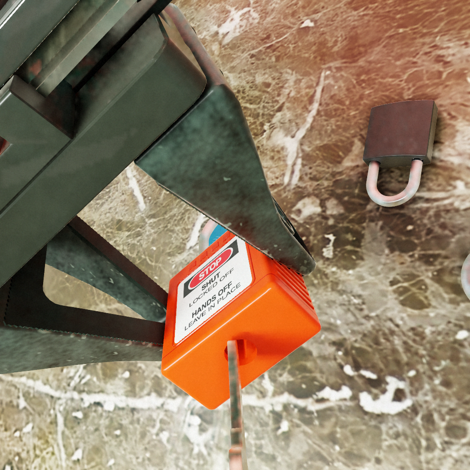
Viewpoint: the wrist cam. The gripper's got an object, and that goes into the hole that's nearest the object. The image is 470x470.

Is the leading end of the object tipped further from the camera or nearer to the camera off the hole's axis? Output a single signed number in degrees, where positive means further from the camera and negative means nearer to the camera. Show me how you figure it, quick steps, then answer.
If it were straight, the object would be seen about 39° from end-on
It's seen about 42° from end-on
Its back end leans 42 - 39 = 3° further from the camera, so its leading end points nearer to the camera
Final answer: -3
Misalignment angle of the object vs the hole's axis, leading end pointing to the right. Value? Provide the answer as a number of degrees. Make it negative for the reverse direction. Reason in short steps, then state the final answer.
Leading end at x=232, y=343
30 mm back along its center line: x=239, y=450
If it were straight, that would be at x=243, y=442
The difference has a component of 4.9 px to the left
At about 5.17 px/mm, that's 4.9 / 5.17 = 0.9 mm
Its back end leans asin(0.9 / 30) = 2° that way, so its leading end points to the right
Final answer: 2
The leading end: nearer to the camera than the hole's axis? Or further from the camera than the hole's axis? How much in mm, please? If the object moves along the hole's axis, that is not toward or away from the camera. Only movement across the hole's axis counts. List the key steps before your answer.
Leading end at x=232, y=343, hole at x=240, y=352
Gap along the axis ≈ 1.0 mm
Pushed straight in, it lands at x=232, y=341
Its miss has a component of 12.0 px nearer to the camera
Scale that way ≈ 3.17 px/mm
Offset = 12.0 / 3.17 = 3.8 mm
Final answer: 3.8 mm nearer
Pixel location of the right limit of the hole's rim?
x=257, y=350
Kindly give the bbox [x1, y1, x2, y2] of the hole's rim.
[224, 339, 257, 365]
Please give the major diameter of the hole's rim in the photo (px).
33
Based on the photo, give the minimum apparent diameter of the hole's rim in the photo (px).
26
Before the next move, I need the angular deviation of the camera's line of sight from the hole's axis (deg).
40
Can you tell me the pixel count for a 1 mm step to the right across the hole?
4.0
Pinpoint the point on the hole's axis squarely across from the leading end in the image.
x=240, y=355
